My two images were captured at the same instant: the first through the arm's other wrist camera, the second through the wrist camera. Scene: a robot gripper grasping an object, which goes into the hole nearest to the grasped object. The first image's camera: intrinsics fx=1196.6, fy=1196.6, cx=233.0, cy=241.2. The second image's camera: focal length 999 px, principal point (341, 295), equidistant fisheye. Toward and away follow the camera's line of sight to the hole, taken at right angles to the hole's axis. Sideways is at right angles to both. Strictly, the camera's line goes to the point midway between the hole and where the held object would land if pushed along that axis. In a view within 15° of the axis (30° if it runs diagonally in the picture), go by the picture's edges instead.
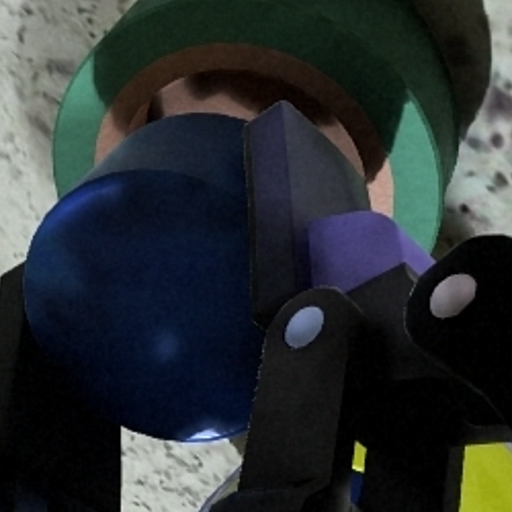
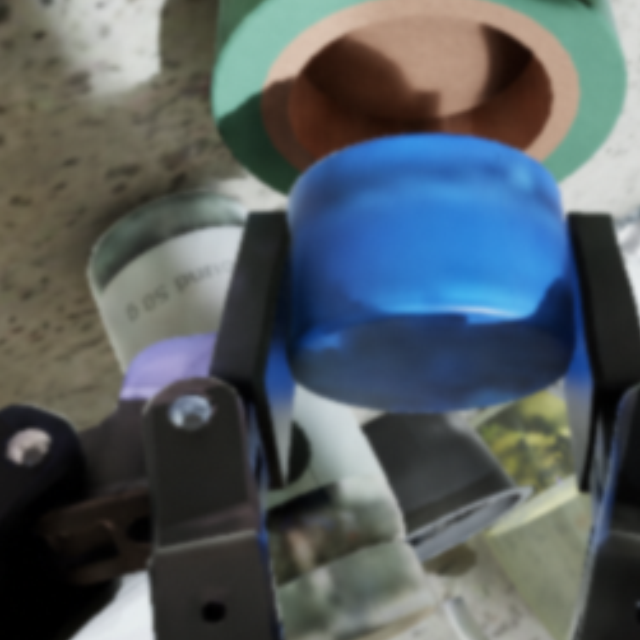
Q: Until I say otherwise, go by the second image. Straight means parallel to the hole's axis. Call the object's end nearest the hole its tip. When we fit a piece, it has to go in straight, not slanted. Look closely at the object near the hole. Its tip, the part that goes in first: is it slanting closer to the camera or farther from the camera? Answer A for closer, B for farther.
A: A

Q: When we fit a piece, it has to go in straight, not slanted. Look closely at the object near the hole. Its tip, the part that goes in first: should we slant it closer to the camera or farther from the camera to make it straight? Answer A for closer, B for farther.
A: B
